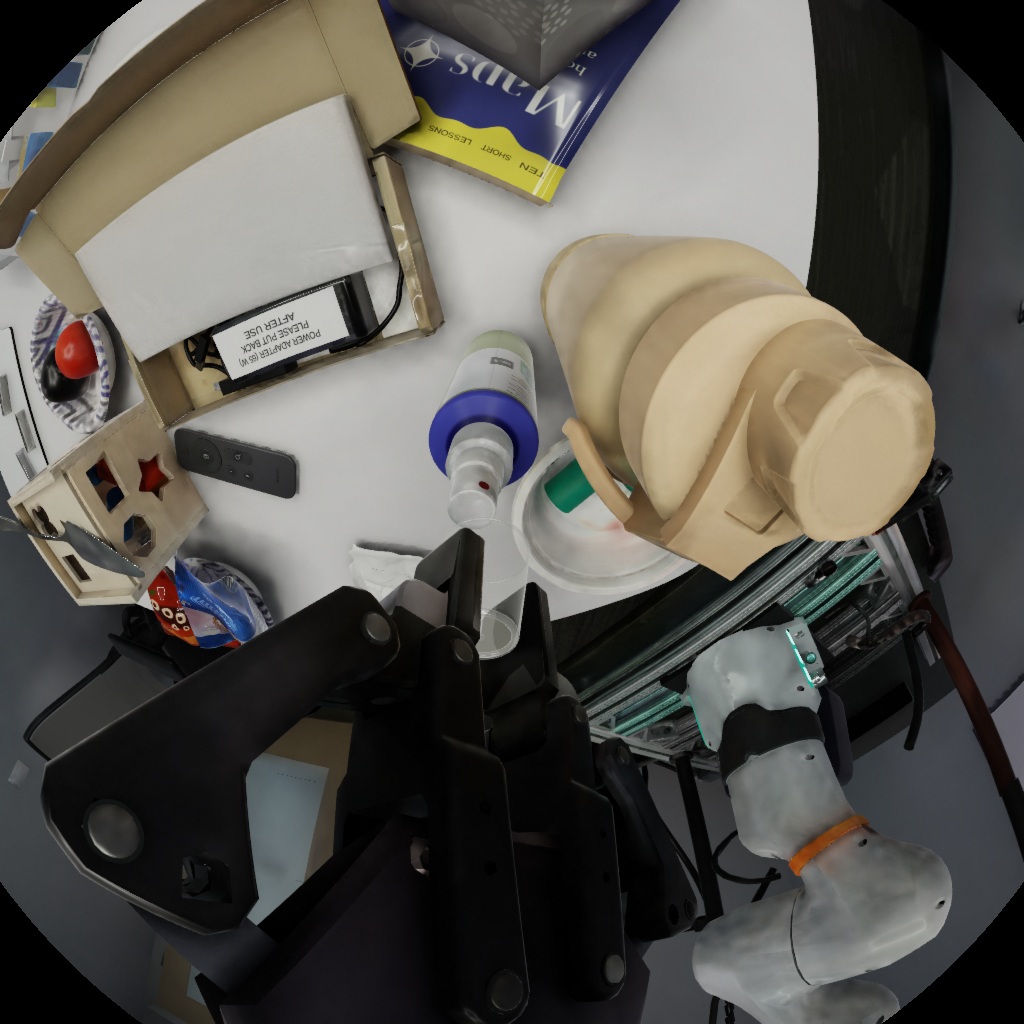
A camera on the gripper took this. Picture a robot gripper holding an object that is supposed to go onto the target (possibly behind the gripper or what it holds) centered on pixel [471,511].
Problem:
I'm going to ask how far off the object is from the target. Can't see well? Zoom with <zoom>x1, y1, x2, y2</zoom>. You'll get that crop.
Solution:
<zoom>400, 470, 550, 620</zoom>
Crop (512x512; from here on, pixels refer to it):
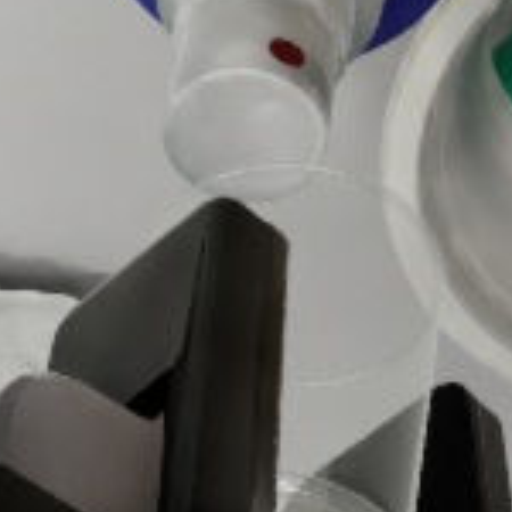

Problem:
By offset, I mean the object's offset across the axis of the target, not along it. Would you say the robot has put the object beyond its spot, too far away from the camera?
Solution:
No

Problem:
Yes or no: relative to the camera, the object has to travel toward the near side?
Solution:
No
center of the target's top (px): (244, 140)
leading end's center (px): (293, 278)
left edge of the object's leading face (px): (143, 259)
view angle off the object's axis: 42°
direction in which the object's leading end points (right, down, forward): [0.02, -0.59, 0.80]
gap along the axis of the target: 24 mm
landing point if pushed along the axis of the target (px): (308, 128)
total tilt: 1°
